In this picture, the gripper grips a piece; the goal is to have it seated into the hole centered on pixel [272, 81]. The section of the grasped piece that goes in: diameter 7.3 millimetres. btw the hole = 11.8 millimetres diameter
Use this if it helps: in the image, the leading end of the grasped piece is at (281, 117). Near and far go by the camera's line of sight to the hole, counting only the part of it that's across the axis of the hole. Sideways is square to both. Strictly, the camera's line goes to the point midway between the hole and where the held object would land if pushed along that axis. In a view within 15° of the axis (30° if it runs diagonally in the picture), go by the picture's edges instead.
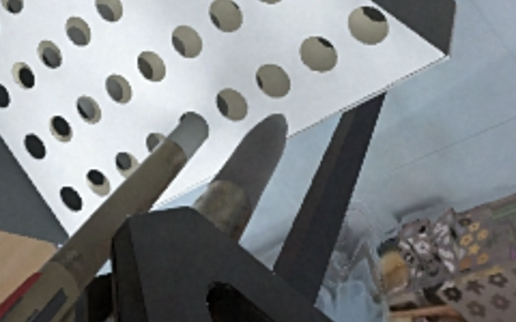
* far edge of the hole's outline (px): (264, 94)
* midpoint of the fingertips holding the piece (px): (131, 251)
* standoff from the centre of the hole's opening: 11.6 mm
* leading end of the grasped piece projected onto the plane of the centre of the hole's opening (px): (294, 96)
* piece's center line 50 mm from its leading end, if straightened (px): (197, 249)
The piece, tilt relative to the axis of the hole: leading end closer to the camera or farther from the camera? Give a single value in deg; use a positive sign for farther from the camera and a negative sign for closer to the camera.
15
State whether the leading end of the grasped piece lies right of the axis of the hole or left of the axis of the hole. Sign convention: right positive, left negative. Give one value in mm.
8.2
